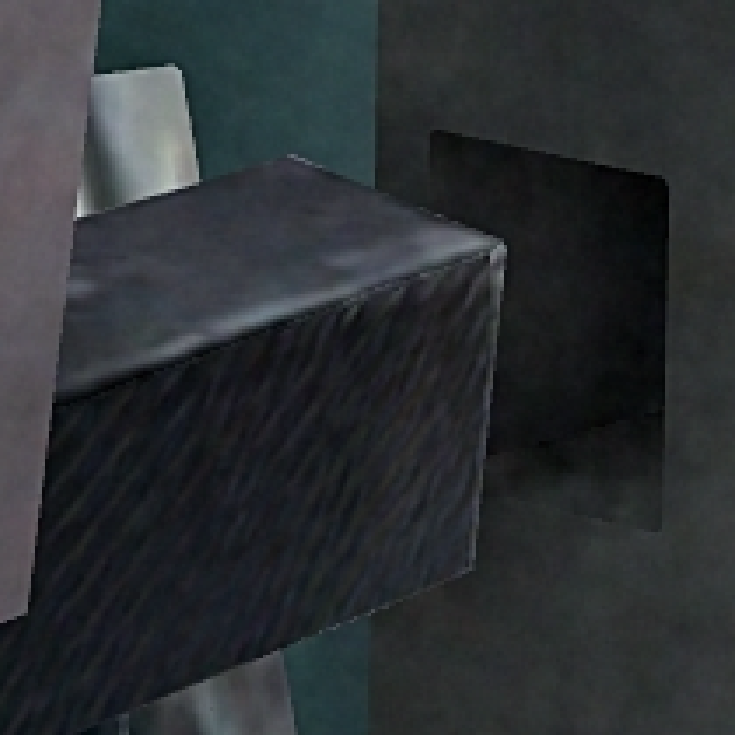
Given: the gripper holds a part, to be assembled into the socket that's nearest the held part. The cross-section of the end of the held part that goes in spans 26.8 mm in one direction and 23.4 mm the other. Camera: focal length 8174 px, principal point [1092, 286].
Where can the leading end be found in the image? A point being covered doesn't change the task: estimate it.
[386, 360]
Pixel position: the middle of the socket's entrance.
[544, 329]
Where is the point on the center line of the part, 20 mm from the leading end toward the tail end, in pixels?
[199, 426]
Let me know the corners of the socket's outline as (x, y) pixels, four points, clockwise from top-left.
[429, 127], [669, 178], [661, 534], [424, 476]
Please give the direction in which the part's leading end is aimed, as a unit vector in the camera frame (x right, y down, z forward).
[0.61, -0.23, 0.76]
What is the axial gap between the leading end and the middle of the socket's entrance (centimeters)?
1.77
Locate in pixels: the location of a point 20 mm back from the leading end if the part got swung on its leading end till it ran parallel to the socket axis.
[198, 408]
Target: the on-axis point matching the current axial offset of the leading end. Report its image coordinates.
[386, 369]
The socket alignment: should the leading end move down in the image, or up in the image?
down
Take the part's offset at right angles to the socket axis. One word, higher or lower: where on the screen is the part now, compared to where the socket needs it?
higher
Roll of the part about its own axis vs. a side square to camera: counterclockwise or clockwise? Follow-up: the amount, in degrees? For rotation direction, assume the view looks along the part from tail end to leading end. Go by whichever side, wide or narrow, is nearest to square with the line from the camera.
33.6° clockwise
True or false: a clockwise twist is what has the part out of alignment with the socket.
True
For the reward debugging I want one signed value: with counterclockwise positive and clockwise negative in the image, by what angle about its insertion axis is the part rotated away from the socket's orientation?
-9.5°
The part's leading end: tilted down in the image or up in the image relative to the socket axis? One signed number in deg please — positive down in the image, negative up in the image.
-3.7
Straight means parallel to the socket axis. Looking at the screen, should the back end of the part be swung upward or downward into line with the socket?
upward
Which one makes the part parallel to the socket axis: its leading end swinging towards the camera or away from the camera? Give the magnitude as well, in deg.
1.0° away
